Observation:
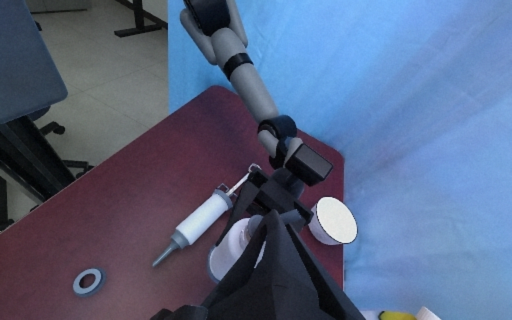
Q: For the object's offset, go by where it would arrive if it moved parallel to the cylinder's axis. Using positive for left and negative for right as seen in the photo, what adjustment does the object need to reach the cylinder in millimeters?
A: -1.6 mm
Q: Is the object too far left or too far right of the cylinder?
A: left
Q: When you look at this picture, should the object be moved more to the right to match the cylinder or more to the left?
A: right
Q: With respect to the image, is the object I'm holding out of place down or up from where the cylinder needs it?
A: up
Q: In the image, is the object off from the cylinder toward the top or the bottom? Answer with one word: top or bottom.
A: top
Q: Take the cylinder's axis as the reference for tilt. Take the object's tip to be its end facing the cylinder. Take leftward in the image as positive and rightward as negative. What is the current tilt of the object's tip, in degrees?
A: 14°
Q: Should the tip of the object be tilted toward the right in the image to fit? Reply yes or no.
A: yes
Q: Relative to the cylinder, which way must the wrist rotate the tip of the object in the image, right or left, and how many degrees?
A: Right, 14 degrees
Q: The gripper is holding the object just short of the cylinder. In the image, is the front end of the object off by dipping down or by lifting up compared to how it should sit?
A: up
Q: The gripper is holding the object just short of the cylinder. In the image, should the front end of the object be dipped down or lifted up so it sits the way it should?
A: down
